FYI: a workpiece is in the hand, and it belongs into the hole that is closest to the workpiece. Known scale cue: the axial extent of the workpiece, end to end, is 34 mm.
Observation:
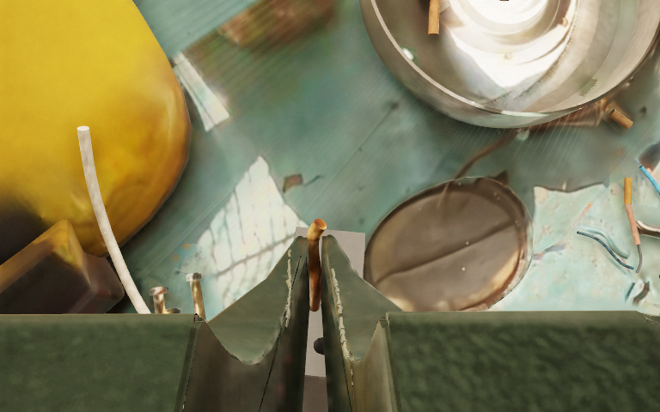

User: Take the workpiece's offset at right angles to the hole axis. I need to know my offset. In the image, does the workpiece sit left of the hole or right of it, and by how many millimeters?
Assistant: Left of it, 3.9 mm

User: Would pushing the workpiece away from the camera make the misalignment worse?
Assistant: No
